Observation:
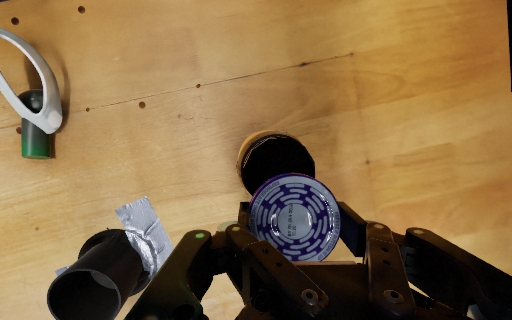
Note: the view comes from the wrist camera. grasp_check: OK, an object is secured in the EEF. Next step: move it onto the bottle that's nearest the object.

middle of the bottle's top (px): [280, 174]
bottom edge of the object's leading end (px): [293, 265]
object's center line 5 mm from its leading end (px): [294, 220]
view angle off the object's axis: 16°
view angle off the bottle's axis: 15°
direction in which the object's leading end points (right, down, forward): [-0.03, 0.05, 1.00]
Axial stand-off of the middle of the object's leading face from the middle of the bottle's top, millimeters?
Hard to tell when looking along the axis: about 15 to 33 mm. A look from the side would settle it.
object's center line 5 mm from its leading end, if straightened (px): [294, 221]
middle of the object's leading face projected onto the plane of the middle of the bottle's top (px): [286, 207]
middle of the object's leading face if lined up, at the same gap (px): [285, 180]
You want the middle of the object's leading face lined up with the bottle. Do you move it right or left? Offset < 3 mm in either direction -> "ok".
left
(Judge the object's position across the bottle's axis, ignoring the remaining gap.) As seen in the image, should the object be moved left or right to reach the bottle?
Left
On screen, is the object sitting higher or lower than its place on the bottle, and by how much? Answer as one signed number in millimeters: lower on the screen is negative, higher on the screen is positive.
-28 mm
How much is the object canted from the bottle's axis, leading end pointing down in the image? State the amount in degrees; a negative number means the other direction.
10
